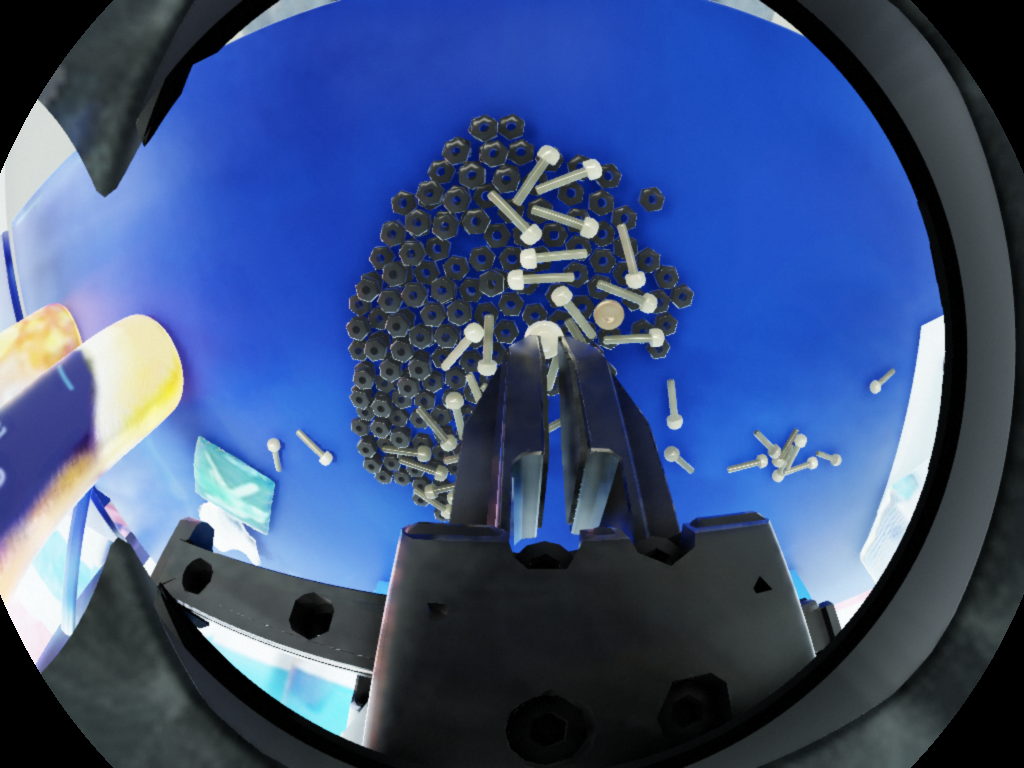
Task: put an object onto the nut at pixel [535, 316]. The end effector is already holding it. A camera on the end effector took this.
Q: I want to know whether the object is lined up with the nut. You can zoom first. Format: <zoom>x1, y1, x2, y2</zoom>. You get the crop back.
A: <zoom>490, 270, 590, 370</zoom>
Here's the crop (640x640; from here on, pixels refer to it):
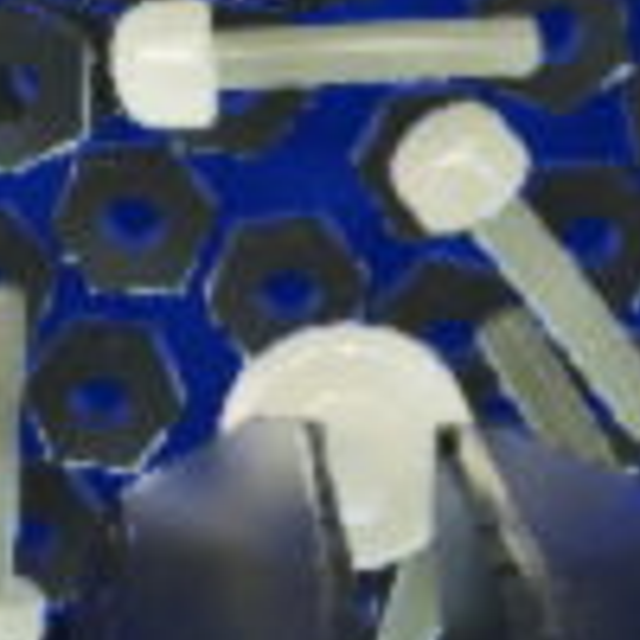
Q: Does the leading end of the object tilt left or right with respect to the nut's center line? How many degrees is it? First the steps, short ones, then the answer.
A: Leading end at (344, 441)
10 mm back along its center line: (360, 534)
If it were straight, that would be at (355, 523)
The difference has a component of 4.0 px right
At about 23.72 px/mm, that's 4.0 / 23.72 = 0.2 mm
Its back end leans asin(0.2 / 10) = 1° that way, so its leading end points left
So: 1° left
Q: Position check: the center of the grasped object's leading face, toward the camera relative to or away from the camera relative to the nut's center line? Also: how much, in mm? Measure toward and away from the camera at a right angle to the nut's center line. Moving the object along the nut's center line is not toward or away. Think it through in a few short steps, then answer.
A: Leading end at (344, 441), nut at (289, 299)
Gap along the axis ≈ 12.7 mm
Pushed straight on, it lands at (333, 356)
Its miss has a component of 61.1 px away from the camera
Scale that way ≈ 18.85 px/mm
Offset = 61.1 / 18.85 = 3.2 mm
So: 3.2 mm away
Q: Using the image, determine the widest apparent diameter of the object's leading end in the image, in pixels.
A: 252
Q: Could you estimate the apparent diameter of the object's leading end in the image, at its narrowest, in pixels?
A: 229
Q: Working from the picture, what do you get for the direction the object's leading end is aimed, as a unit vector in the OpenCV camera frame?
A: [0.01, -0.50, 0.87]
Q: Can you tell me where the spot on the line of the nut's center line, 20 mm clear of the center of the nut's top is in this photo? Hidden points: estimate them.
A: (299, 433)
